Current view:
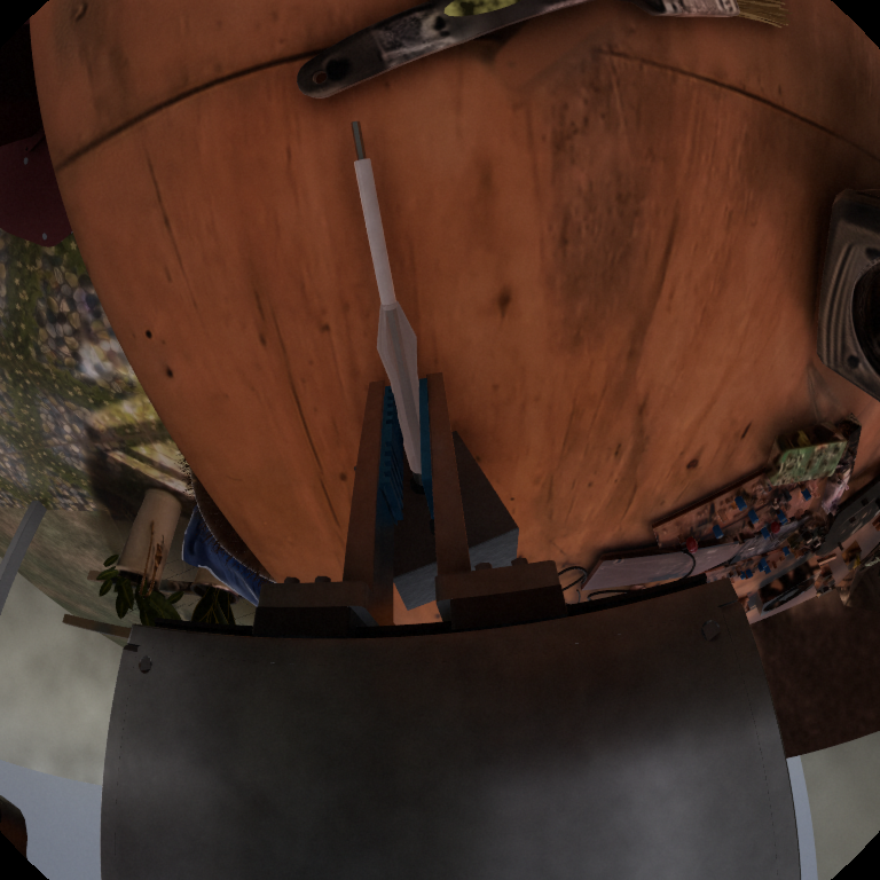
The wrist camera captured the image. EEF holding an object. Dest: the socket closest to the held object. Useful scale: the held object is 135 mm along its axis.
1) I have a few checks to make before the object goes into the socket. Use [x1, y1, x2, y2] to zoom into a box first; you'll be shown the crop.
[350, 400, 470, 520]
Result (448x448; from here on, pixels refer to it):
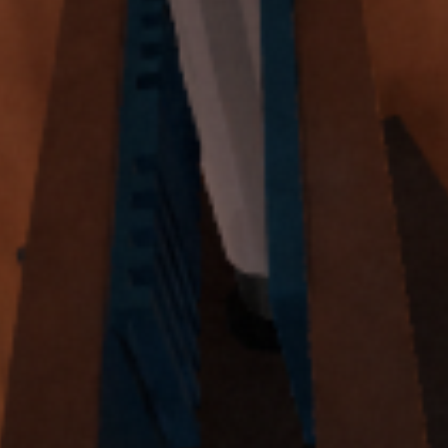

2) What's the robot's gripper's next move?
Swing the object's rear end 6.1° toward the camera, pivoting on its leading end. Then slide it straight in.
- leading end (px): (281, 293)
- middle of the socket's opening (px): (278, 307)
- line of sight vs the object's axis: 47.0°
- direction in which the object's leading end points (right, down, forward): [0.13, 0.78, 0.62]
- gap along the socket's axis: 2.8 mm
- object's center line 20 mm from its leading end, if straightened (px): (255, 169)
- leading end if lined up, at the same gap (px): (275, 291)
